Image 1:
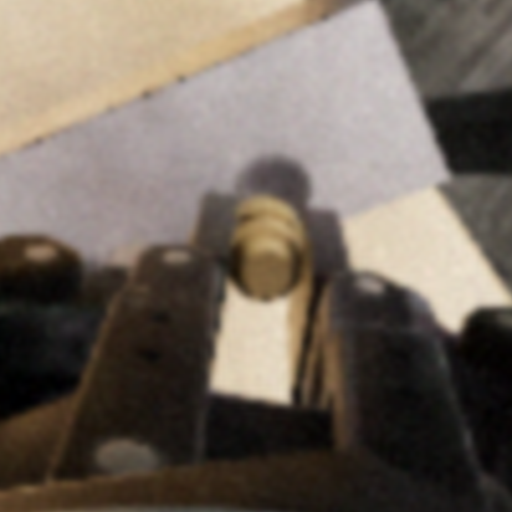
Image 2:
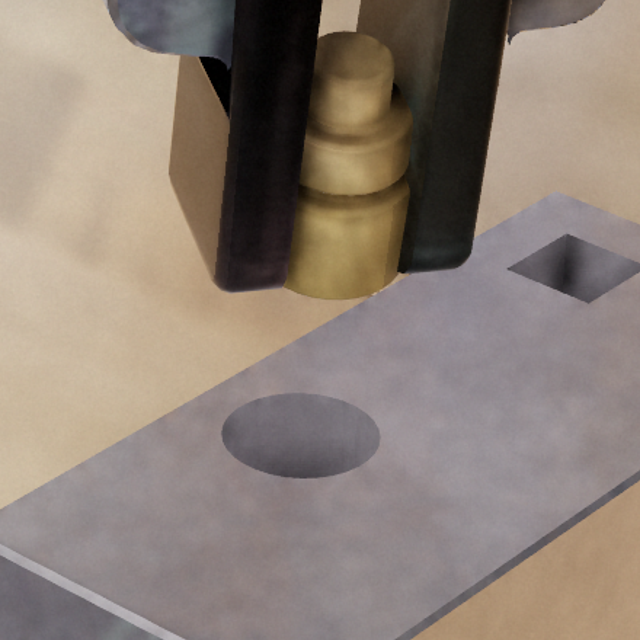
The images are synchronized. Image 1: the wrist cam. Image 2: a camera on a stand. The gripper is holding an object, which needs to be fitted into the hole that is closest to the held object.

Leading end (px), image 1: [261, 236]
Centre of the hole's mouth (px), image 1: [273, 189]
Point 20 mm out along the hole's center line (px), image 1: [274, 232]
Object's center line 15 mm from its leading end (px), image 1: [264, 258]
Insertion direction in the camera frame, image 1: [0.02, -0.32, 0.95]
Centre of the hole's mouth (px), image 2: [301, 434]
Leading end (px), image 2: [327, 251]
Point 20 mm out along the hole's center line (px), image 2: [306, 261]
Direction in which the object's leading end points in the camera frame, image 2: [-0.14, 0.76, 0.63]
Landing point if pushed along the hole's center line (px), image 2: [321, 427]
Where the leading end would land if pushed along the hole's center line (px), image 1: [261, 191]
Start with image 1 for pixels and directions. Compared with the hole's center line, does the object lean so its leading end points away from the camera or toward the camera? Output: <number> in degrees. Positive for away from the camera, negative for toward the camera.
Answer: 12
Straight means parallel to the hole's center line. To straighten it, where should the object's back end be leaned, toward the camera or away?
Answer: It should be leaned away from the camera.
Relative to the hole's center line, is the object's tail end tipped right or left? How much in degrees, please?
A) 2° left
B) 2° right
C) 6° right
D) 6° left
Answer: B
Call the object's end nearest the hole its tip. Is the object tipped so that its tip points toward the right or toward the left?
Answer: Its tip points toward the left.
